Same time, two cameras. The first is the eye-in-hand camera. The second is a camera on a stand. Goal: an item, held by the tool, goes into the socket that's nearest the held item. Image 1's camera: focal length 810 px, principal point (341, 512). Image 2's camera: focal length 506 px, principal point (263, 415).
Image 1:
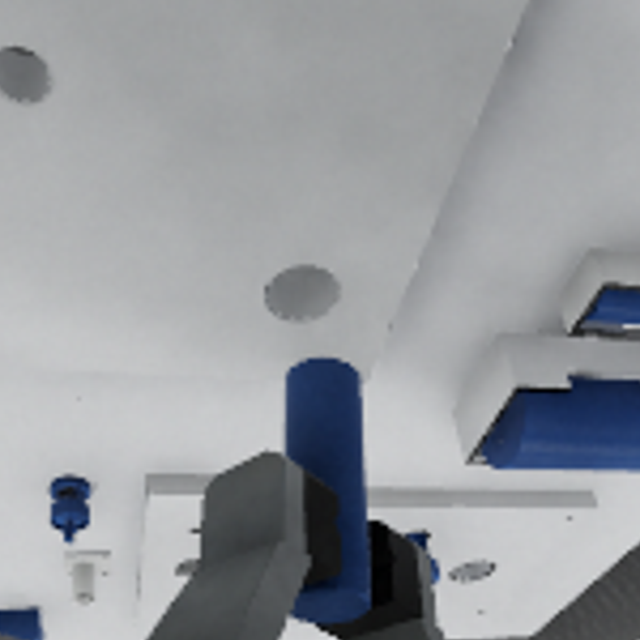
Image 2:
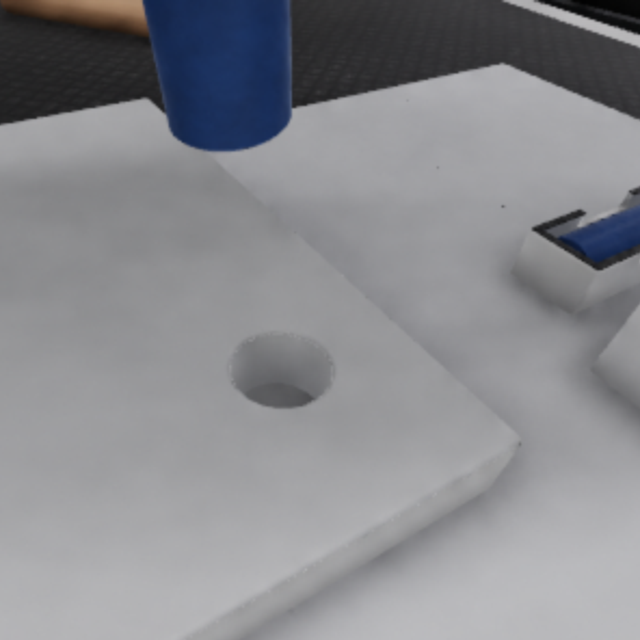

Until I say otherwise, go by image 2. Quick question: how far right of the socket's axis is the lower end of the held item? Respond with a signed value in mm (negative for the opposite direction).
-8
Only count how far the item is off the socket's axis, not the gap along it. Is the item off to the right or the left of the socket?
It's off to the left.
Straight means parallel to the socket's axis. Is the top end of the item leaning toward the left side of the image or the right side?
Left side
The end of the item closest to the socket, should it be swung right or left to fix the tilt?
It should be swung left.
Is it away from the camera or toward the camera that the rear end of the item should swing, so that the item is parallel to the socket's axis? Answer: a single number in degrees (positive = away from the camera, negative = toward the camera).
+4.8
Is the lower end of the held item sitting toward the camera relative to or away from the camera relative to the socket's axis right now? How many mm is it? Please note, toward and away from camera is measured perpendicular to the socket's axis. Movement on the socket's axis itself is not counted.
Away, 8 mm
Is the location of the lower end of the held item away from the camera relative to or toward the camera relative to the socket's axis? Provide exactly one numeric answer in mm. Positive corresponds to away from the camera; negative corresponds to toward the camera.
+8
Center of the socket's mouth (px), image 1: (303, 295)
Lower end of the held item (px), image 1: (322, 380)
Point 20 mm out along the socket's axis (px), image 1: (313, 361)
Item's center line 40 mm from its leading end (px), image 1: (325, 560)
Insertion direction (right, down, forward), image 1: [-0.14, -0.86, 0.49]
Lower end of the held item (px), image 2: (230, 120)
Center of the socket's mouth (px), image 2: (281, 366)
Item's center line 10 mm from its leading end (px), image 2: (219, 25)
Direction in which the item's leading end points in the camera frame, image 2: [0.06, 0.56, 0.83]
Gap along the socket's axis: 35 mm
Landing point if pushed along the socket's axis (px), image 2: (235, 331)
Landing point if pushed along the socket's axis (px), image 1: (302, 257)
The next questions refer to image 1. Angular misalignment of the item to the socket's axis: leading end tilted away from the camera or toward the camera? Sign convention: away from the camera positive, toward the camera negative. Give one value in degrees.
+0.8
